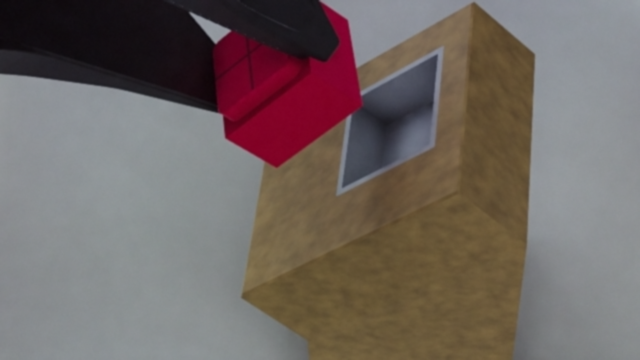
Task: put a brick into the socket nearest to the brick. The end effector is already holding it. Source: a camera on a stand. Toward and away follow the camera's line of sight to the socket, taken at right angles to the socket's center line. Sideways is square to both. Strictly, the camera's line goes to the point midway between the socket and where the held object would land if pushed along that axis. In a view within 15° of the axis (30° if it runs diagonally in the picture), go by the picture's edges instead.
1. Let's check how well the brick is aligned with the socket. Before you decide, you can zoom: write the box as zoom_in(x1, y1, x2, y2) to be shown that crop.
zoom_in(170, 0, 470, 300)
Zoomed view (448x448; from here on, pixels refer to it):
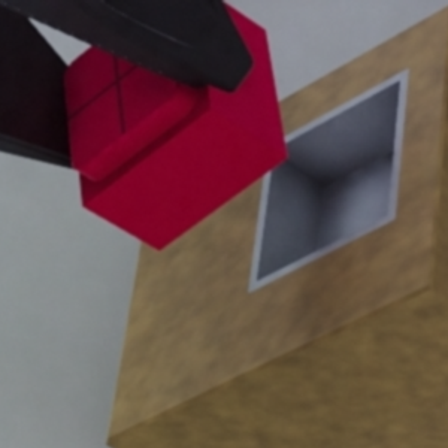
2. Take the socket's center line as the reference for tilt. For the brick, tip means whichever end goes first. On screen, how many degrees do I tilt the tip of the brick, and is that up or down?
4.0°, down
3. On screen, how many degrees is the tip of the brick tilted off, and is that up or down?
4.0°, up
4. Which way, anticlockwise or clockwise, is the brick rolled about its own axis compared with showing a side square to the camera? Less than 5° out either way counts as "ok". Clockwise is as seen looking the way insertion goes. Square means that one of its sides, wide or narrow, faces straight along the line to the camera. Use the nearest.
Clockwise
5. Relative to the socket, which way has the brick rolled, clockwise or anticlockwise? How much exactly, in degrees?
Anticlockwise, 10.4°
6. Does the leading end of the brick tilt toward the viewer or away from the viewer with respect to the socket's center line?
Away
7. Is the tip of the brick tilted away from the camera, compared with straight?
Yes
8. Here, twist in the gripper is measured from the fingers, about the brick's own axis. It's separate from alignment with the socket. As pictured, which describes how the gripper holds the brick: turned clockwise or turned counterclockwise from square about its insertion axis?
It's held turned counterclockwise from square.
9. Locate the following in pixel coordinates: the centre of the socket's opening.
(328,180)
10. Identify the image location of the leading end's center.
(213,140)
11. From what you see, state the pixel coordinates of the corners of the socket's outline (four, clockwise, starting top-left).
(273,149), (400,79), (387,214), (256,281)
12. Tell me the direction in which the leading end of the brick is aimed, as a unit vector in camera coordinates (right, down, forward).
[0.69, 0.40, 0.60]
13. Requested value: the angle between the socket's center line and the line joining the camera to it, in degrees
58.3°
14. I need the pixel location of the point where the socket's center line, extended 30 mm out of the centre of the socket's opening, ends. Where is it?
(216,94)
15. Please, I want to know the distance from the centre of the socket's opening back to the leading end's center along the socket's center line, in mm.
26.2 mm
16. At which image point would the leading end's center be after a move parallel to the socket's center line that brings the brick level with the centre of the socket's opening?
(311,214)
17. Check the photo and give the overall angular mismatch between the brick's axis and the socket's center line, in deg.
7.5°
